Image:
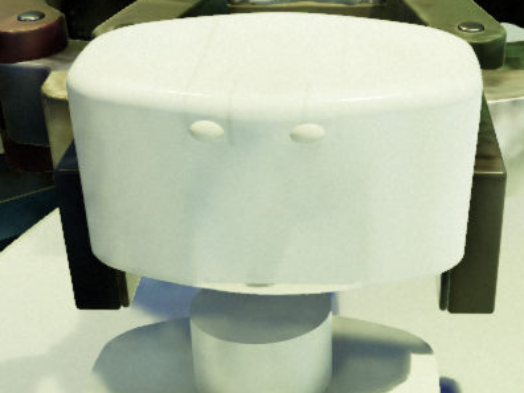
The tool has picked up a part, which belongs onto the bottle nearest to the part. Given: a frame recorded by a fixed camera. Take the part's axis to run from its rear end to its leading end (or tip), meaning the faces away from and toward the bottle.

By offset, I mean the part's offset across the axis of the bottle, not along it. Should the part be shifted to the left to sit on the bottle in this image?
Yes
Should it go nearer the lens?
Yes
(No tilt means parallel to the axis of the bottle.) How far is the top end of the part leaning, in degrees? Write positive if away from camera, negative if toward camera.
-3°
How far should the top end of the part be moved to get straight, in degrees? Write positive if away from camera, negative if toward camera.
+3°
